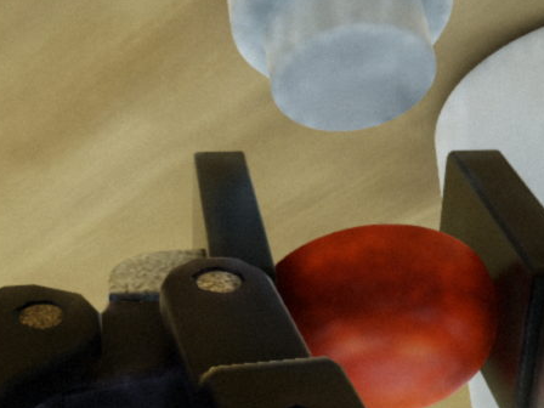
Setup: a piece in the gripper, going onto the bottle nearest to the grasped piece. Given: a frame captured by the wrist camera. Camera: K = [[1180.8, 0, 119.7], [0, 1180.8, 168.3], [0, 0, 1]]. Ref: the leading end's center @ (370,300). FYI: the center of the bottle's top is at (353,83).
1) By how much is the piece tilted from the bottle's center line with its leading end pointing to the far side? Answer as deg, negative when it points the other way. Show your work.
If it were straight, the piece would be seen about 61° from end-on
It's seen about 52° from end-on
Its rear end leans 61 - 52 = 9° to the near side, so its leading end points to the far side
Final answer: 9
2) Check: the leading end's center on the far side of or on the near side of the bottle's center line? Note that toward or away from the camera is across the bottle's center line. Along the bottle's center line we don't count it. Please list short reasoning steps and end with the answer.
Leading end at (370,300), bottle at (353,83)
Gap along the axis ≈ 27.4 mm
Pushed straight on, it lands at (340,130)
Its miss has a component of 43.3 px to the far side
Scale that way ≈ 4.49 px/mm
Offset = 43.3 / 4.49 = 9.6 mm
Final answer: Far side
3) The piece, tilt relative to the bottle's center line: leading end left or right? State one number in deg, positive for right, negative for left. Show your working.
Leading end at (370,300)
10 mm back along its center line: (383,365)
If it were straight, that would be at (382,371)
The difference has a component of 1.7 px right
At about 8.41 px/mm, that's 1.7 / 8.41 = 0.2 mm
Its rear end leans asin(0.2 / 10) = 1° that way, so its leading end points left
Final answer: -1
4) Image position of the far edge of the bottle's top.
(362,132)
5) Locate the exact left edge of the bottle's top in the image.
(271,99)
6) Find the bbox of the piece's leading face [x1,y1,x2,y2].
[252, 221, 489, 369]
